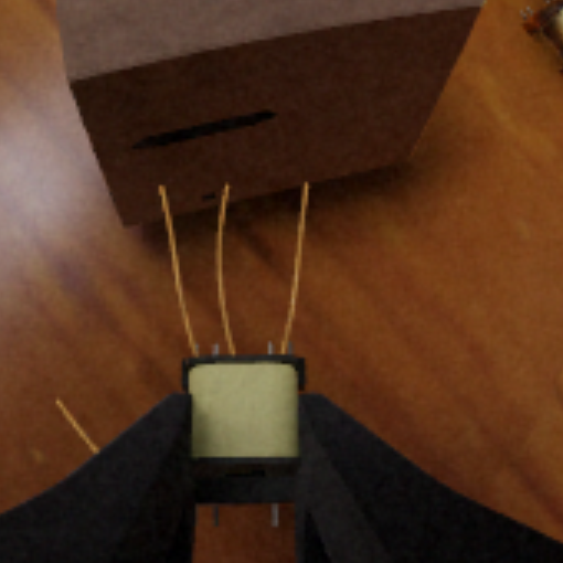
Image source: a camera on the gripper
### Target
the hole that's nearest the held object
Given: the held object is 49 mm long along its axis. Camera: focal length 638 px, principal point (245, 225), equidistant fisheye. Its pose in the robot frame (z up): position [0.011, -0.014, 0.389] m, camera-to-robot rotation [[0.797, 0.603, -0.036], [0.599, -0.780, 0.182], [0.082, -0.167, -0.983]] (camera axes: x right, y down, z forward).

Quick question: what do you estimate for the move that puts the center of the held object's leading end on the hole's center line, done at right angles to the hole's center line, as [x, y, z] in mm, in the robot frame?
[-1.2, -1.5, 0.0]

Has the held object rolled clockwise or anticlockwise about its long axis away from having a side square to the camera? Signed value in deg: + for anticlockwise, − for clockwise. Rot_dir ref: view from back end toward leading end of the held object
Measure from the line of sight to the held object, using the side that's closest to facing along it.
2

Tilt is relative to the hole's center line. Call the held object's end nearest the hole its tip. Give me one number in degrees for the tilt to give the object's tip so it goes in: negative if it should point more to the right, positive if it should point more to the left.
+13°

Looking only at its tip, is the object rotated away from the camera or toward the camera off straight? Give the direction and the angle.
Away from the camera, 10°

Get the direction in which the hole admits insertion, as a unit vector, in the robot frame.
[-0.76, 0.60, -0.24]

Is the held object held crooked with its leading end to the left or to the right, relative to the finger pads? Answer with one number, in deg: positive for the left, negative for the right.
1

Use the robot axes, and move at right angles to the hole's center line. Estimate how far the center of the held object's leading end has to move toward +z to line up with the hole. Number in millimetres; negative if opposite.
0.0

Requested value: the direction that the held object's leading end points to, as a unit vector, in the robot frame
[-0.54, 0.75, -0.37]
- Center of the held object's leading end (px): (234, 185)
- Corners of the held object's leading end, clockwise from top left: (162, 184), (305, 181), (305, 185), (163, 188)
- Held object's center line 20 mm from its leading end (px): (234, 306)
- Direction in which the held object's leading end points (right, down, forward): [-0.01, -0.85, 0.52]
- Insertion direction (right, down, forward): [-0.26, -0.89, 0.38]
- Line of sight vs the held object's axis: 55°
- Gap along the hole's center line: 10.7 mm
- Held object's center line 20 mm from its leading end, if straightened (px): (270, 308)
